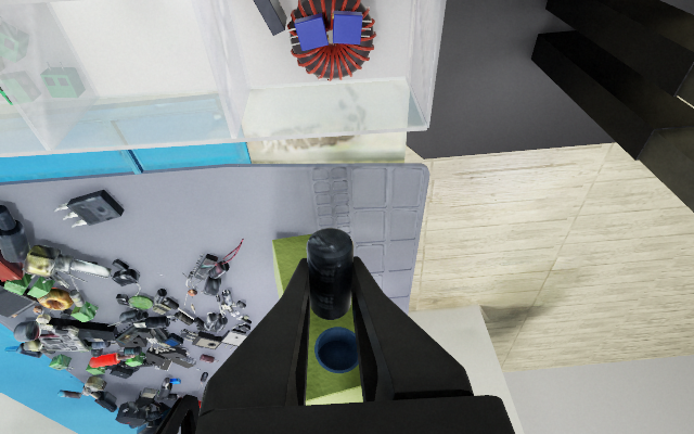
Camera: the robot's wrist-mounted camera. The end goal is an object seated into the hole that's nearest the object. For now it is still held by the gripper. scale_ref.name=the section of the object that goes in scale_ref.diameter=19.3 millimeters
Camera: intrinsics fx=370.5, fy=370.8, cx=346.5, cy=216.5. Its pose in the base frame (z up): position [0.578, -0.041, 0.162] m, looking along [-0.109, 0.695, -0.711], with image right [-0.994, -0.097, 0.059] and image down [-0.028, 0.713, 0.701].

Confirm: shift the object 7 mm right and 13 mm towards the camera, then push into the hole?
No. Tilt the object's back end 5° right and 4° towards the camera, pivoting on its leading end. Then make that move, and slide it straight in.

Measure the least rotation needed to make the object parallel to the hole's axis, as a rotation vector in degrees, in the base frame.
[-5, 0, -4]

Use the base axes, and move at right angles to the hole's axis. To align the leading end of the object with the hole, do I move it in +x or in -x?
-x

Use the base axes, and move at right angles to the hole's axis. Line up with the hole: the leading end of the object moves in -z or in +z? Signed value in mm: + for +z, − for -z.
14

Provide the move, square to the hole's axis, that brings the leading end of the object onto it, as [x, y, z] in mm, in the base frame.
[-4.5, 0.0, 14.1]
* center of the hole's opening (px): (338, 349)
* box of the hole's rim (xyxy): [317, 329, 359, 370]
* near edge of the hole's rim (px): (335, 370)
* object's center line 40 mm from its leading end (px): (329, 242)
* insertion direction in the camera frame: [-0.10, 0.71, 0.69]
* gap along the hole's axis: 16 mm
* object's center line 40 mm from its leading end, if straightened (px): (337, 249)
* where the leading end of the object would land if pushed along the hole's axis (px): (328, 322)
